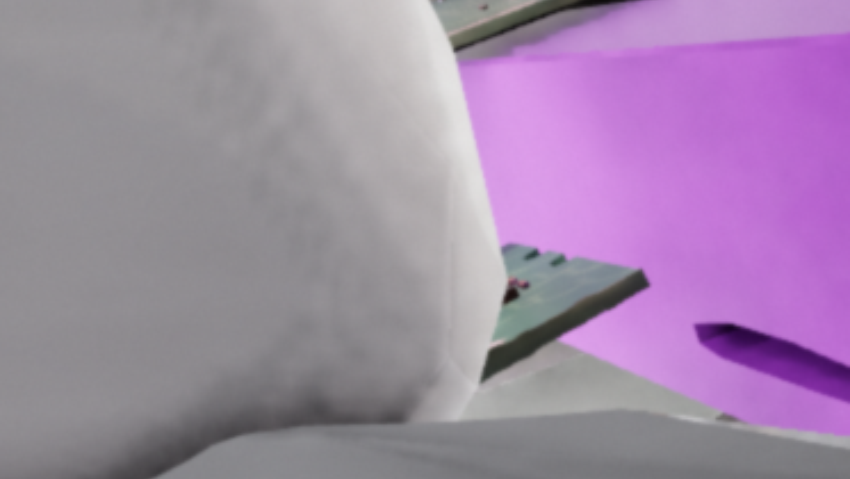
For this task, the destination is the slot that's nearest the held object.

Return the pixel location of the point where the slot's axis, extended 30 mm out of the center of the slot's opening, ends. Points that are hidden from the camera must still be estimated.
[457, 474]

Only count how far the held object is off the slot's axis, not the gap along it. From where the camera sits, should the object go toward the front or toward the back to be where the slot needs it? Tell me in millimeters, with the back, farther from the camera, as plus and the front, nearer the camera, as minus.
-3 mm

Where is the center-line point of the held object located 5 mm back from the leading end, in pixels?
[526, 287]

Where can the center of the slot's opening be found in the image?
[774, 357]

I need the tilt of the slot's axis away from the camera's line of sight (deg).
68.8°

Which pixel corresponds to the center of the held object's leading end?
[572, 260]

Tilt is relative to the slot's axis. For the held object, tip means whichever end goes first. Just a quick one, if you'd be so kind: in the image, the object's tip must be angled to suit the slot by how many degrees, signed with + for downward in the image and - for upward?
+8.8°

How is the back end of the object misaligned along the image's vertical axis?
Tilted down
